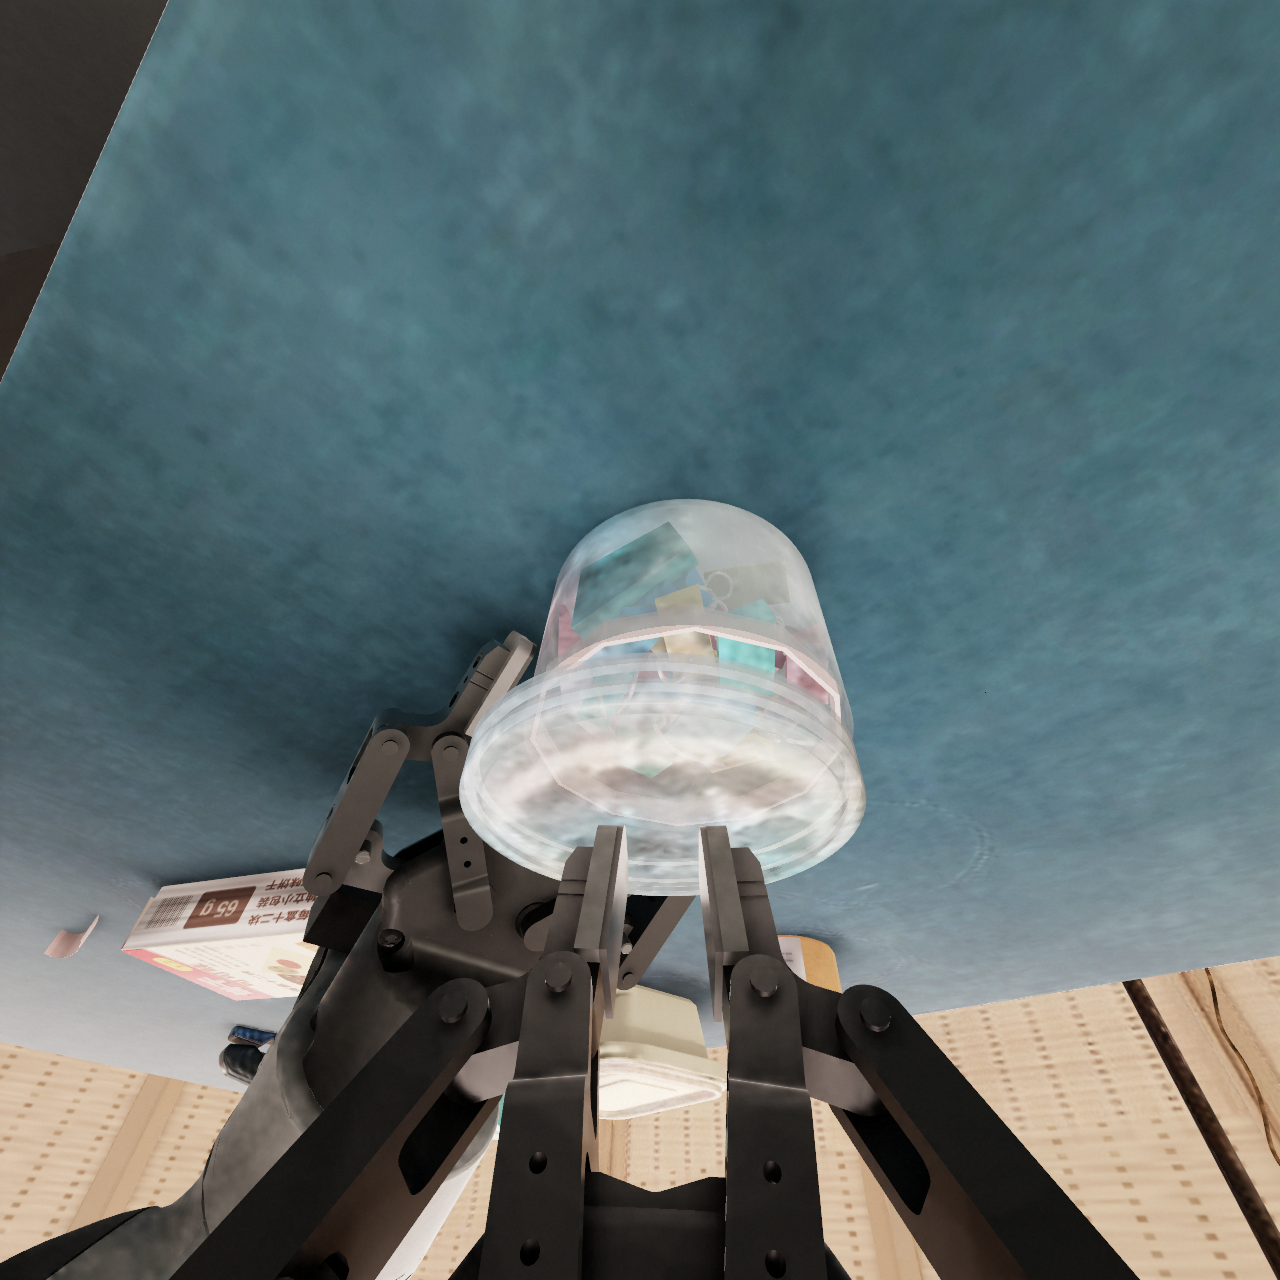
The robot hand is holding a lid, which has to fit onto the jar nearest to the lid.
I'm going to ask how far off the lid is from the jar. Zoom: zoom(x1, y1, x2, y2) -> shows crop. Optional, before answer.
zoom(350, 330, 1100, 1080)
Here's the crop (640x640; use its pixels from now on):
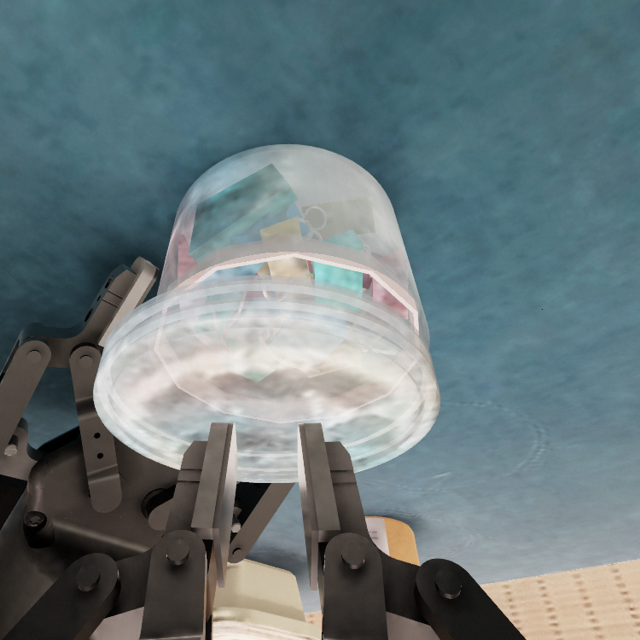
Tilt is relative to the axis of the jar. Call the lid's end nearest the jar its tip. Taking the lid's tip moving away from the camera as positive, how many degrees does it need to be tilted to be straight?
4°
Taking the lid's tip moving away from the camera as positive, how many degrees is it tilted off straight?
-4°
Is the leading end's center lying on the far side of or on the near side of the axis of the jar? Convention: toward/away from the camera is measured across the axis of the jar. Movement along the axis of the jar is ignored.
near side
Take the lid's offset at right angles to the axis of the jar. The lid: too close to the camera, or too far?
Too close
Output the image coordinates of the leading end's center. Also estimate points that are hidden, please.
(264,383)
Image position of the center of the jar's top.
(288,352)
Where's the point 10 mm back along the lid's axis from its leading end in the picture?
(264,412)
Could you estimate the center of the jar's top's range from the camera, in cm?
18.0 cm
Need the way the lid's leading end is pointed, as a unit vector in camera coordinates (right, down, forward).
[0.03, -0.72, 0.69]
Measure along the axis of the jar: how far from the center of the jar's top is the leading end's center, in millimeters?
17.9 mm
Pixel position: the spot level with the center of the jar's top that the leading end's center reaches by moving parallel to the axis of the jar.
(265,339)
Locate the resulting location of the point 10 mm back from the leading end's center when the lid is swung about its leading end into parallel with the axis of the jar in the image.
(264,411)
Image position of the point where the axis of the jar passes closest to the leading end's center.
(289,396)
